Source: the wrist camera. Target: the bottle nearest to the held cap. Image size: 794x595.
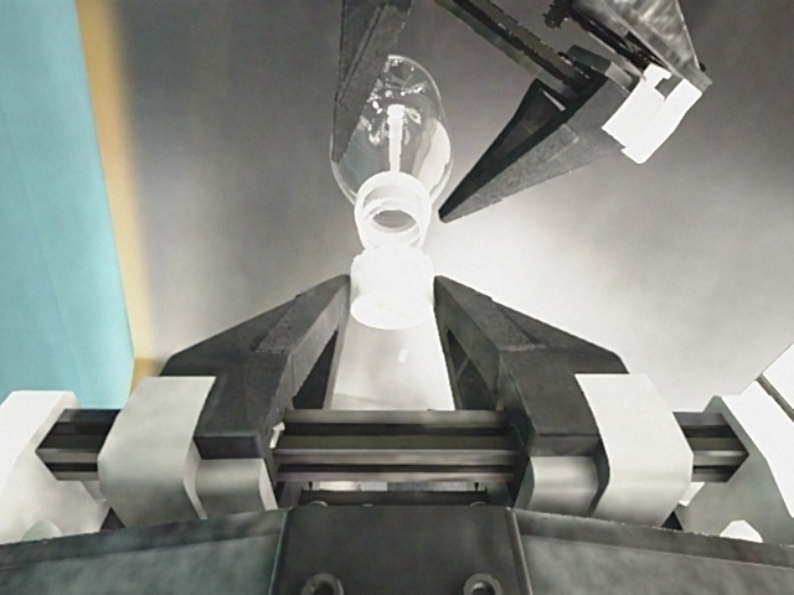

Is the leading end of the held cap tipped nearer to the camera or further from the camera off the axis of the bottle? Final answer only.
nearer

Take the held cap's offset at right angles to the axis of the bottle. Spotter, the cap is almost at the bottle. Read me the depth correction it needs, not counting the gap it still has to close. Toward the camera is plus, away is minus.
+8 mm

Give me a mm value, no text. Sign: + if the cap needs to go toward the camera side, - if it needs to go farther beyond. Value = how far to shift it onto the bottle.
8
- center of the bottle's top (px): (392, 234)
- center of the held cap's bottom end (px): (391, 268)
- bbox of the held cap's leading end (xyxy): [351, 244, 432, 288]
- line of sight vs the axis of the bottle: 30°
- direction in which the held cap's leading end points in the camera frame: [0.00, -0.87, 0.49]
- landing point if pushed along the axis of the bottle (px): (391, 252)
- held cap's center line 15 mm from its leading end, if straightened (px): (392, 292)
